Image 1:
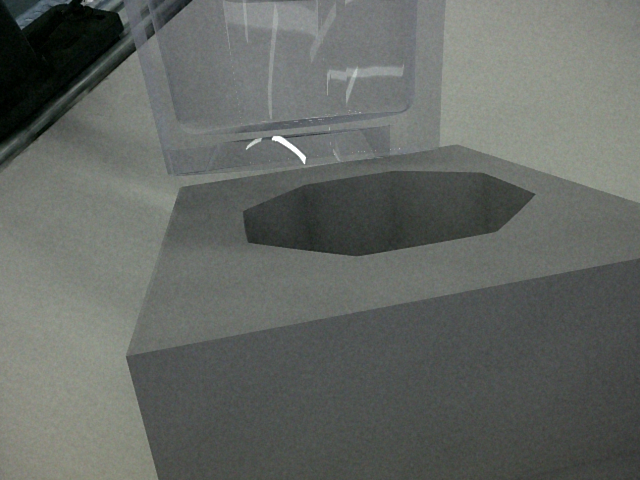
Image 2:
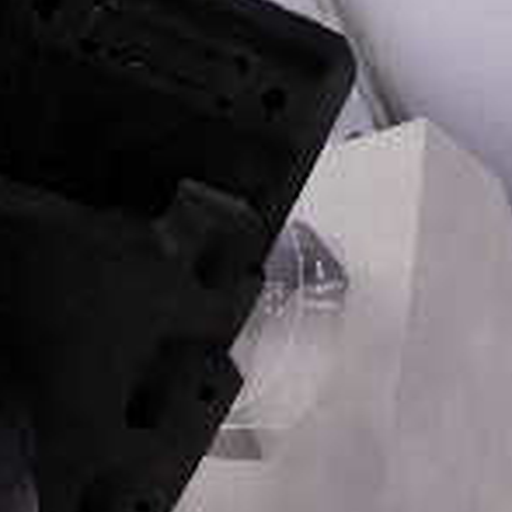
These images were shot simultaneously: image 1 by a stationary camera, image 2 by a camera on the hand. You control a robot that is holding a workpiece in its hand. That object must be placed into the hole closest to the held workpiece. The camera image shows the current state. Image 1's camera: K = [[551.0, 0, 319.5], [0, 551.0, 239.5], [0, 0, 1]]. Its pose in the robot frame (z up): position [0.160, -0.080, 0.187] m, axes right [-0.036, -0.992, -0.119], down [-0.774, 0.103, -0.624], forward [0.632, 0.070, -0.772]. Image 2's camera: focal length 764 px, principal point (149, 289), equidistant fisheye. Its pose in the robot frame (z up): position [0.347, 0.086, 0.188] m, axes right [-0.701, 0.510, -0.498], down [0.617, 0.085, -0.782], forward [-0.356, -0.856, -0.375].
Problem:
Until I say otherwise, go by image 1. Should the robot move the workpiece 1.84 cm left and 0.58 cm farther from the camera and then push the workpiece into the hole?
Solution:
No. That move goes the wrong way. Swing the workpiece's back end 9° closer to the camera, pivoting on its leading end. Shift the workpiece 1.84 cm right and 0.58 cm farther from the camera. Then push it straight in.
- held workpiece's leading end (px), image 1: (301, 161)
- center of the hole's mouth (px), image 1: (379, 203)
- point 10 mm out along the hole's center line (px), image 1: (376, 165)
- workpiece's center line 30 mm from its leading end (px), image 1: (288, 33)
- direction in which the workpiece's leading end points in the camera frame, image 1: [0.10, 0.98, 0.17]
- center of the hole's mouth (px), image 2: (248, 338)
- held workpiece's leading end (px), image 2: (259, 309)
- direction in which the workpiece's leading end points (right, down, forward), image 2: [0.84, 0.19, 0.50]
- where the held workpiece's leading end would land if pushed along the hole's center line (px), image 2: (296, 326)
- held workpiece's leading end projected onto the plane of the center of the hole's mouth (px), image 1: (309, 217)

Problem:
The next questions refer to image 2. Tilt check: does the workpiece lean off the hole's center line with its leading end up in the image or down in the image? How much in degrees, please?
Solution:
up, 9°

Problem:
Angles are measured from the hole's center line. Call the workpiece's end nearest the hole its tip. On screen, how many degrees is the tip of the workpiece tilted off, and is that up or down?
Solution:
9°, up
